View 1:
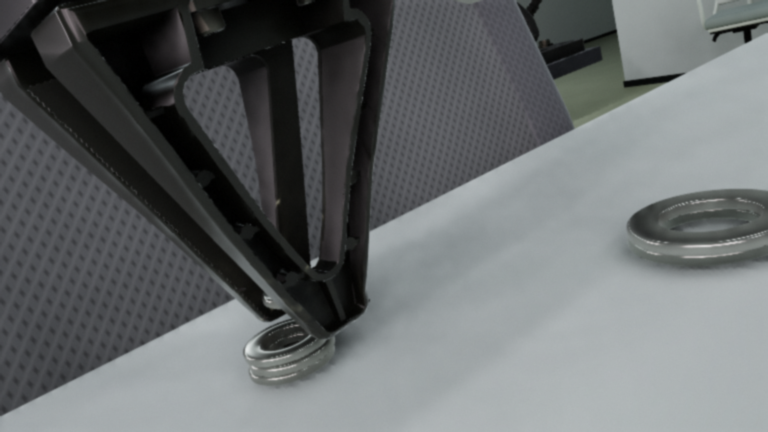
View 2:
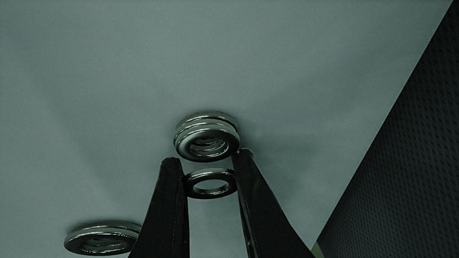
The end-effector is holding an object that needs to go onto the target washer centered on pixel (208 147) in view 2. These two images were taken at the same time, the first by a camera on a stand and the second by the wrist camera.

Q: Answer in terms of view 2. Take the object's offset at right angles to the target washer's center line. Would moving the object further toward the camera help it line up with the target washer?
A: Yes
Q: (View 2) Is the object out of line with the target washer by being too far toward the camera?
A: No
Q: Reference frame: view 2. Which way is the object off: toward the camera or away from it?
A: Away from the camera, 8.1 mm.
